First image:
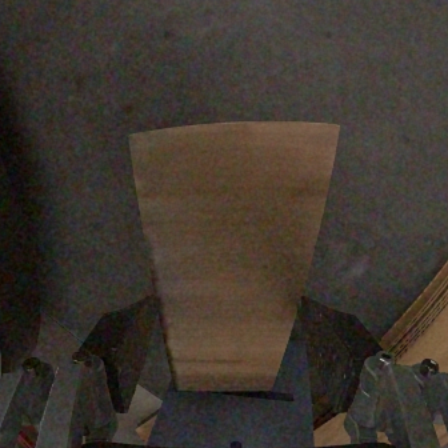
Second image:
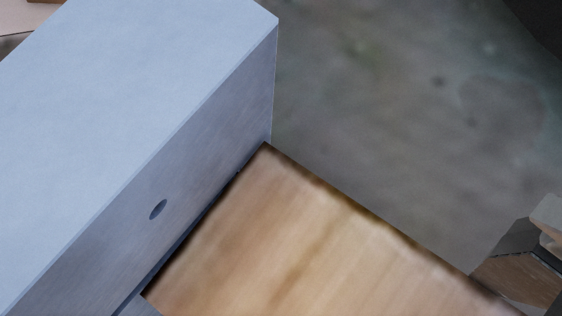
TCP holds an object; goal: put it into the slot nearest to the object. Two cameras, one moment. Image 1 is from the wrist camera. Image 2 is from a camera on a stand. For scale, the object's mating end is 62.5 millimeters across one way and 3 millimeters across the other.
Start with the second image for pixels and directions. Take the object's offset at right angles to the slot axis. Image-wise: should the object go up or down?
Down

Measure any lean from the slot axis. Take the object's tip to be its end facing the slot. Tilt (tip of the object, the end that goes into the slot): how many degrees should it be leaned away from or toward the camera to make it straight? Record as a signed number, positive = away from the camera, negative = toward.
-14°

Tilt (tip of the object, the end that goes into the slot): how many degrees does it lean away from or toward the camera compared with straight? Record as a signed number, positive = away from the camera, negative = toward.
14°

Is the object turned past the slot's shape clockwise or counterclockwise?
counterclockwise
